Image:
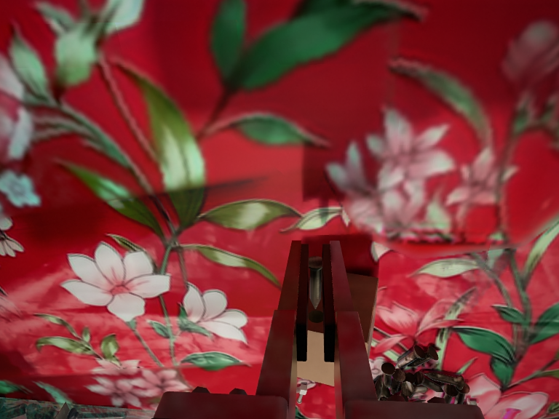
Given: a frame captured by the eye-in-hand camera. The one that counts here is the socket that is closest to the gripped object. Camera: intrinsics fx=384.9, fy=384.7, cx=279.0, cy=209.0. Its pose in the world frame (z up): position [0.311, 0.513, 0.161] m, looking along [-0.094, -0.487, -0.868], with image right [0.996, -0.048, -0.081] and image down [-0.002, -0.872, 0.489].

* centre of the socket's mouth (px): [316, 316]
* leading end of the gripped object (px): [315, 308]
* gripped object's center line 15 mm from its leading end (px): [315, 280]
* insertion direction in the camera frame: [0.05, 0.87, 0.49]
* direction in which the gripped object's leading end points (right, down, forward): [0.04, 0.88, 0.47]
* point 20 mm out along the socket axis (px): [316, 281]
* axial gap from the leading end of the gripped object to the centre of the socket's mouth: 8.0 mm
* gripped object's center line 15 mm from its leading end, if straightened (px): [315, 281]
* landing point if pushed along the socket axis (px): [315, 322]

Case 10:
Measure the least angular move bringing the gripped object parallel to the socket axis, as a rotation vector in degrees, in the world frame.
[1, 0, 0]

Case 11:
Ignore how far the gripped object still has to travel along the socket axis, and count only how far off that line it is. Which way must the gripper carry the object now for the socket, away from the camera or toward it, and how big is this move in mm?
Away from the camera, 3.5 mm.

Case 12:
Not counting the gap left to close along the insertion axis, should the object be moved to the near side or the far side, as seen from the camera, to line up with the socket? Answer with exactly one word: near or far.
far

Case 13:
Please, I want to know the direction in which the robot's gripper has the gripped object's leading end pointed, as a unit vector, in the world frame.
[0.00, -1.00, 0.02]

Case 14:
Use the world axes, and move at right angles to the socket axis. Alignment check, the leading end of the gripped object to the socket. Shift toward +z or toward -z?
-z

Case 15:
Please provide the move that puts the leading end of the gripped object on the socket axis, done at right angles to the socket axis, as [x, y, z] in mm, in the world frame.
[0.4, 0.0, -3.5]
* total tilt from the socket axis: 1.3 deg
